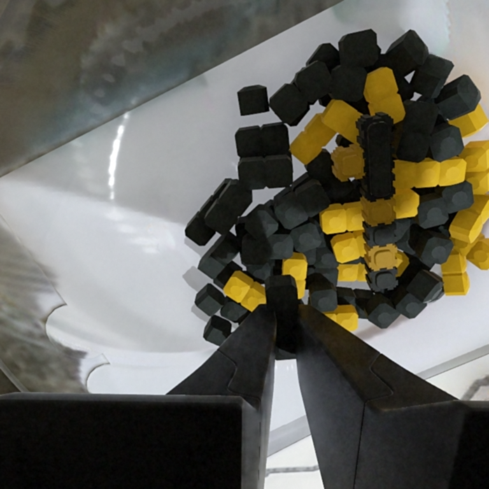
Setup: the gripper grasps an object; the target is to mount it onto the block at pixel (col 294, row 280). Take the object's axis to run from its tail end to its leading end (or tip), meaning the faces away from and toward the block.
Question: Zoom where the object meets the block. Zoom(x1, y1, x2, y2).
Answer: zoom(220, 210, 350, 340)
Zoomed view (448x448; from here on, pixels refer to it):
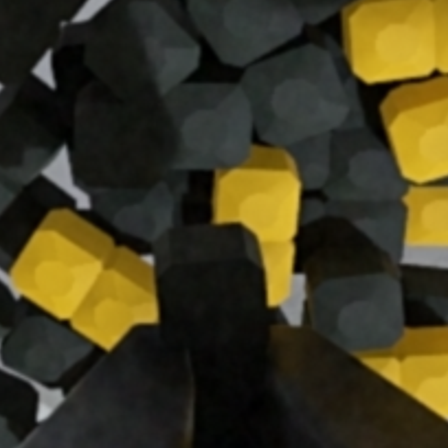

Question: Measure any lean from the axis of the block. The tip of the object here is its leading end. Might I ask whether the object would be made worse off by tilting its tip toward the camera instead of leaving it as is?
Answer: No

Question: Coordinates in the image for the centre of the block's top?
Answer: (255, 243)

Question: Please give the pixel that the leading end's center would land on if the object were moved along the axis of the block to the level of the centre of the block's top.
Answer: (202, 251)

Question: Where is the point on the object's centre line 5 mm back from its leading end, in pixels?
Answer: (218, 383)

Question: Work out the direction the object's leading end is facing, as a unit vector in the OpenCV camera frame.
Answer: [0.02, -0.35, 0.94]

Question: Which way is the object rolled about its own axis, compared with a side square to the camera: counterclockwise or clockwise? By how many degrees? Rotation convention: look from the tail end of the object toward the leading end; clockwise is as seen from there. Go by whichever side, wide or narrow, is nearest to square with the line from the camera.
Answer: Clockwise, 3°

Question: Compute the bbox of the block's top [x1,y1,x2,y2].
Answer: [212, 173, 300, 311]

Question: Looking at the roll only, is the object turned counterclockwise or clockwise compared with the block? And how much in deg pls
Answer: Counterclockwise, 8°

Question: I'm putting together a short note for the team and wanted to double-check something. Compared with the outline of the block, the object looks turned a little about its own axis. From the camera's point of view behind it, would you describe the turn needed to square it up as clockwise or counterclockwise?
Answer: Clockwise

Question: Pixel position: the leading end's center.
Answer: (214, 350)

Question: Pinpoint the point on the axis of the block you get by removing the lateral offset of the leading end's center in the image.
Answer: (274, 343)

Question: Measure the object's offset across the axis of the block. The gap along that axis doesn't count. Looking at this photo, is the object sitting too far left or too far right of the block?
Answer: It's sitting too far left.

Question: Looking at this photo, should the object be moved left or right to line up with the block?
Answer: It should be moved right.

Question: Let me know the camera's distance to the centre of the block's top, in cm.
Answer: 12.9 cm

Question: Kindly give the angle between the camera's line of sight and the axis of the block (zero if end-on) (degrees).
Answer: 29°

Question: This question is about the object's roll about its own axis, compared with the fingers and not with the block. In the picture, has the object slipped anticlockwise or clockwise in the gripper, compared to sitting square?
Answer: anticlockwise

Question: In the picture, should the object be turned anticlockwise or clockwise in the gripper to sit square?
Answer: clockwise
